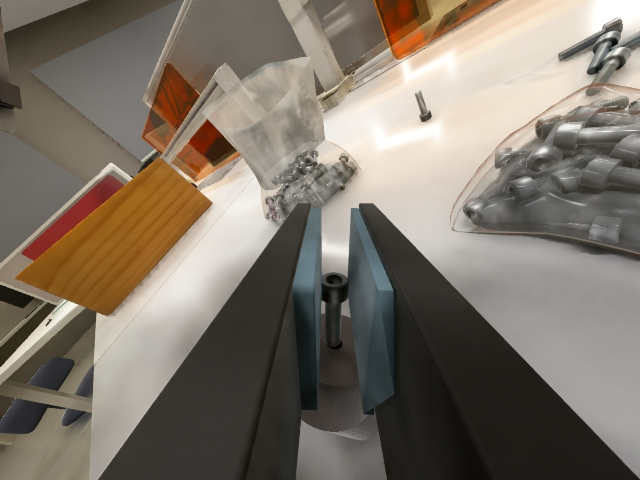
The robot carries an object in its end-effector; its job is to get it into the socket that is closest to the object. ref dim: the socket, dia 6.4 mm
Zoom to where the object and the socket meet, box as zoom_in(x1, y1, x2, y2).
zoom_in(260, 260, 380, 380)
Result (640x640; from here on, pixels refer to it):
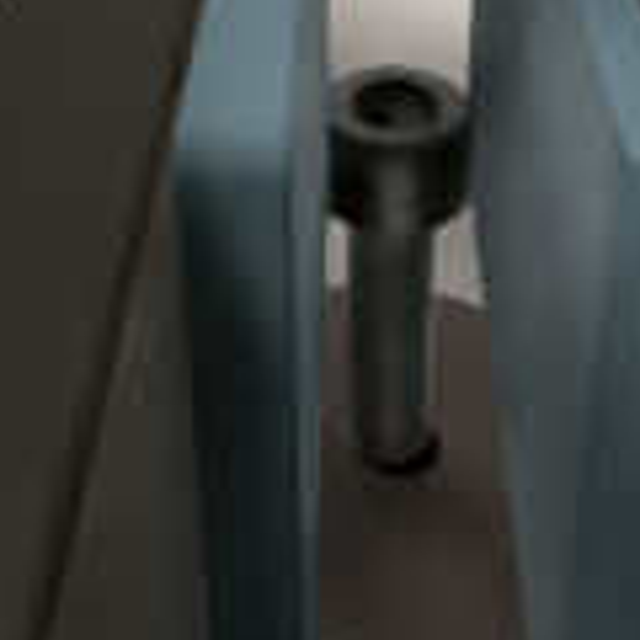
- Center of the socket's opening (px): (395, 441)
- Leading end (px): (387, 433)
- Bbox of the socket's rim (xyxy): [350, 407, 440, 477]
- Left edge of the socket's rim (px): (349, 433)
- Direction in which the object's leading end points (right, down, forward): [0.01, 0.92, 0.39]
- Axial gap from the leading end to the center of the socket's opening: 2.6 mm
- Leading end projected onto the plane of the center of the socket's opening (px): (383, 464)
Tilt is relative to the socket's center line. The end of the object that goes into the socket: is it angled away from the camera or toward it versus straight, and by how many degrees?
Away from the camera, 4.6°
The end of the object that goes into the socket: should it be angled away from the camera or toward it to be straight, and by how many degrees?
Toward the camera, 4.6°
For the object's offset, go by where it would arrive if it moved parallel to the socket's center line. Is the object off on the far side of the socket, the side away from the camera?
No
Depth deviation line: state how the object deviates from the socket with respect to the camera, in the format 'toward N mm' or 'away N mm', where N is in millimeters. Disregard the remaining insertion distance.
toward 2.2 mm
